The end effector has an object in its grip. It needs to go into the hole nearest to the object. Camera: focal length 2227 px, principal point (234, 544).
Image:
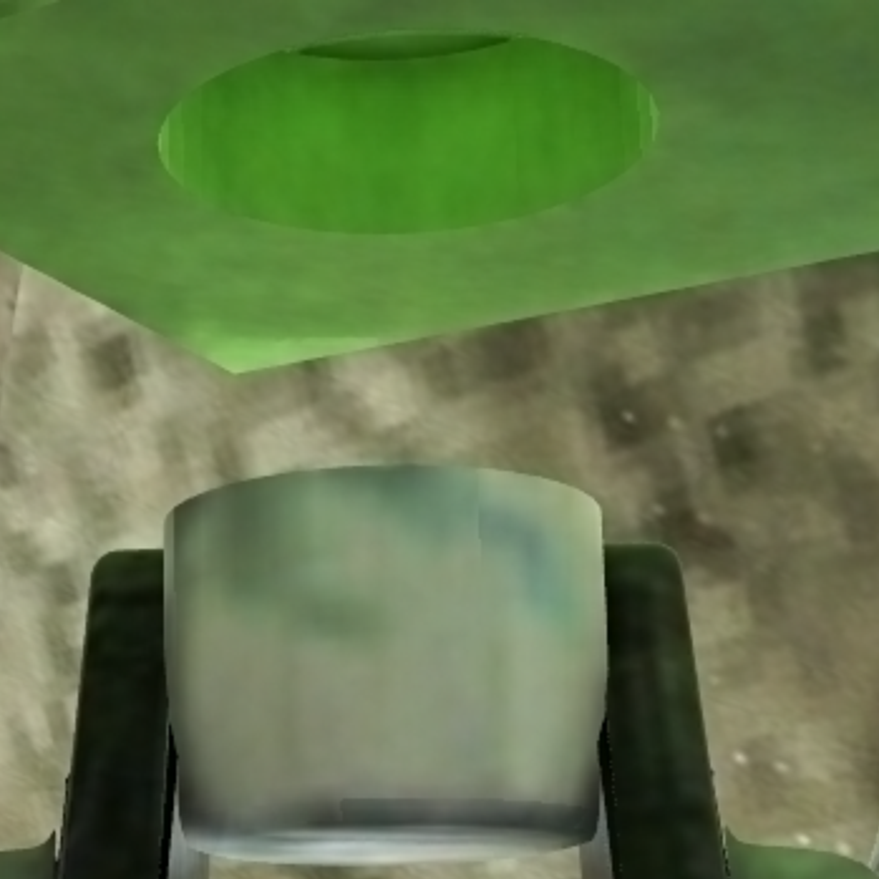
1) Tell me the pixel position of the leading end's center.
(380, 523)
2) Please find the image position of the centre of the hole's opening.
(406, 142)
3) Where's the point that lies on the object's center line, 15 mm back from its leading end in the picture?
(386, 734)
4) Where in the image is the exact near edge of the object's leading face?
(376, 464)
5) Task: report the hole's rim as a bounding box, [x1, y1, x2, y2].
[158, 29, 658, 233]
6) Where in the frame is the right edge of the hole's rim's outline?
(657, 130)
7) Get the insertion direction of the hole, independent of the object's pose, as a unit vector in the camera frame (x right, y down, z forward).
[-0.02, -0.97, 0.23]
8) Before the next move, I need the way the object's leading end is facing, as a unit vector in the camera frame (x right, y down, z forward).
[-0.01, -0.97, 0.24]
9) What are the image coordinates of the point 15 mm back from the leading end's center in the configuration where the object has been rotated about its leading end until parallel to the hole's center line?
(388, 734)
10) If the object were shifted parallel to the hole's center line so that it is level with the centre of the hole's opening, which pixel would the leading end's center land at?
(370, 236)
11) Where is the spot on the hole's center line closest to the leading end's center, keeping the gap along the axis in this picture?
(419, 459)
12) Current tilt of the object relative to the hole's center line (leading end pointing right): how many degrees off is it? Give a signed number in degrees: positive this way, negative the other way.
+0.4
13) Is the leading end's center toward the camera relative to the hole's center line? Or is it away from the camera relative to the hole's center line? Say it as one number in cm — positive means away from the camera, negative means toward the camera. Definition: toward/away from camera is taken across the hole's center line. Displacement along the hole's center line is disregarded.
+1.65
